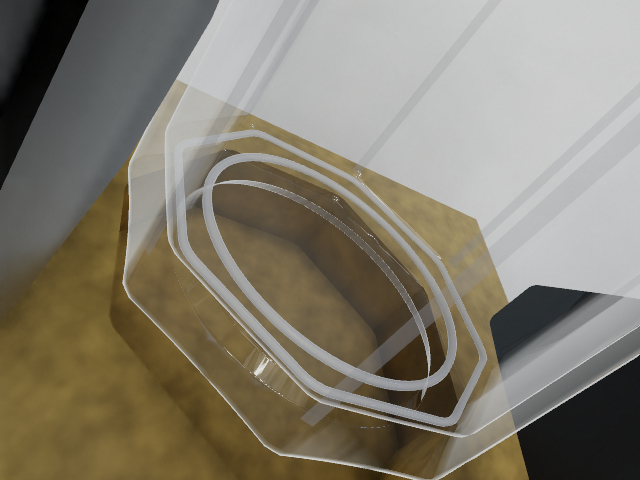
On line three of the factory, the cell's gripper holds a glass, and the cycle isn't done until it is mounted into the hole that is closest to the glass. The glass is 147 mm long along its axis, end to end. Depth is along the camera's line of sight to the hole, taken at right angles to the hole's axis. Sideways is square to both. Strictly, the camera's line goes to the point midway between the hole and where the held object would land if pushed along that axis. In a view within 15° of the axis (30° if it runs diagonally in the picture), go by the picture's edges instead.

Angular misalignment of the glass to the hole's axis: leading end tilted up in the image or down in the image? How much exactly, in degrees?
3.2° down
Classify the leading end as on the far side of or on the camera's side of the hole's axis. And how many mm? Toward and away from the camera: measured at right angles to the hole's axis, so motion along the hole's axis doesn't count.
5.6 mm to the camera's side
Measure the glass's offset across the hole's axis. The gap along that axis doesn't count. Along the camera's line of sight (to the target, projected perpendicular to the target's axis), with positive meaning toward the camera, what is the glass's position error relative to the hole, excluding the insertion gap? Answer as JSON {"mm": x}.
{"mm": 5.6}
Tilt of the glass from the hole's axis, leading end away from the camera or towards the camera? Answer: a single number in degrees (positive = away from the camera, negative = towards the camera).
-7.1
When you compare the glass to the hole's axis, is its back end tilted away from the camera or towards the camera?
Away
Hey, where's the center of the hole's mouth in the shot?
(303, 302)
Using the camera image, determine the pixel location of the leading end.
(310, 290)
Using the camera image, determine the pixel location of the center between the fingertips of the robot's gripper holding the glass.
(357, 201)
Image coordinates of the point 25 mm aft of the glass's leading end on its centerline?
(405, 183)
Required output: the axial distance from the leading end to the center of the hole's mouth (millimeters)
7.4
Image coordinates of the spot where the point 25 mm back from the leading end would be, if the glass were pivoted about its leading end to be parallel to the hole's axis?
(406, 196)
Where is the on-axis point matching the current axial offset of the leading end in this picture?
(327, 279)
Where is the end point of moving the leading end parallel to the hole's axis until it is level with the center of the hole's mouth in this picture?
(286, 314)
